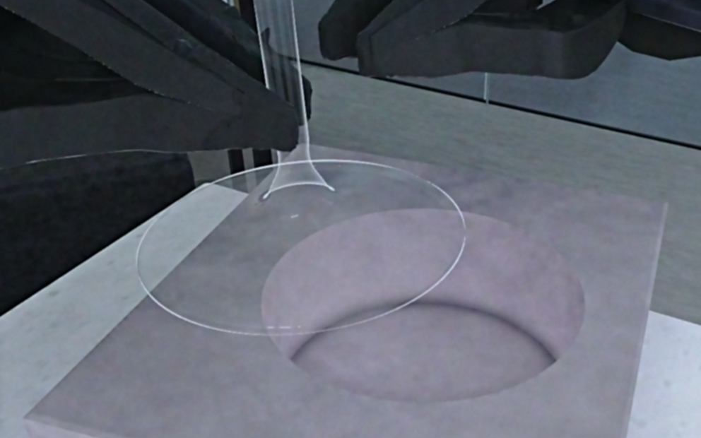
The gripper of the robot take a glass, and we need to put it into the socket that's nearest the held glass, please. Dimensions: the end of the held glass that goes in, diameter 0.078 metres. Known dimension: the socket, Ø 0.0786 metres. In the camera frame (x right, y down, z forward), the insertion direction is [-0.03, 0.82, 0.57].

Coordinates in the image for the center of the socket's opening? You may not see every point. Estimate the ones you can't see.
x=424, y=290
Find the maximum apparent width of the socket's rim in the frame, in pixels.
324 px
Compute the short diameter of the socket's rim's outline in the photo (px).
193 px
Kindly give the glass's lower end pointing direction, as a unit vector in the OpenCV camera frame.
[0.02, 0.83, 0.56]
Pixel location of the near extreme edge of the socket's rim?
x=439, y=402
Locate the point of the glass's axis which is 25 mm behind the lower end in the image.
x=292, y=147
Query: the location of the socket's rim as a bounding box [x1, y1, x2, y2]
[261, 208, 584, 402]
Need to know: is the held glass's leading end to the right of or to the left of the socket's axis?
left
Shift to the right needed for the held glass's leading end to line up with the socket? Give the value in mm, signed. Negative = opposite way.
28
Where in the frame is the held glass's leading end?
x=305, y=240
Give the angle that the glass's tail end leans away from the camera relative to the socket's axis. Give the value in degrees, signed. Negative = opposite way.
1
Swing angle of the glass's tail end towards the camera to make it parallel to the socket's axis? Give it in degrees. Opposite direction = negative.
1
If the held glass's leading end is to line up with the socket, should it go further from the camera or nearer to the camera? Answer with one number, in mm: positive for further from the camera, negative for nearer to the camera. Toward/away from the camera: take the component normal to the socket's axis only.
-9
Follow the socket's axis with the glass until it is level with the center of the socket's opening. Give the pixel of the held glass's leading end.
x=308, y=274
